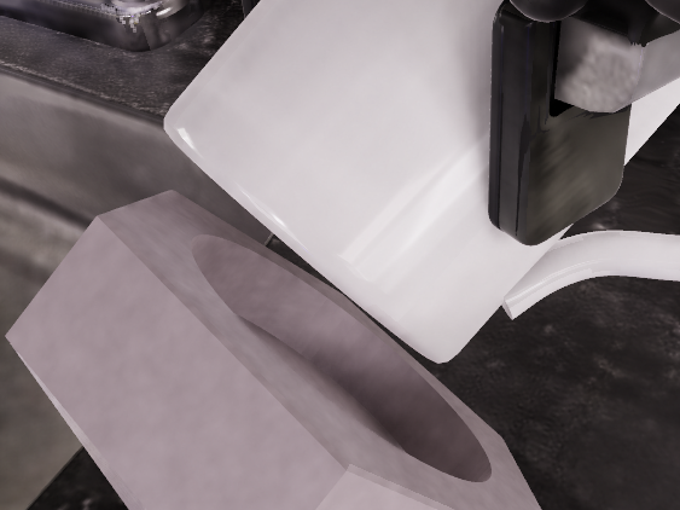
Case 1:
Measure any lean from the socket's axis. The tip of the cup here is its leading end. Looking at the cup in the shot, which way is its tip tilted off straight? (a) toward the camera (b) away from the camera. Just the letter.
a

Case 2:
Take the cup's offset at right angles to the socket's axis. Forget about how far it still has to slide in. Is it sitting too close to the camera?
Yes

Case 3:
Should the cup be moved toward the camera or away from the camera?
away from the camera

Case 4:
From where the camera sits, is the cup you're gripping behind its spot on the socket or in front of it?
In front

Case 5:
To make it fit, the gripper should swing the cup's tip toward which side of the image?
Right

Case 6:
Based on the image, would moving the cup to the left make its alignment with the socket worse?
Yes
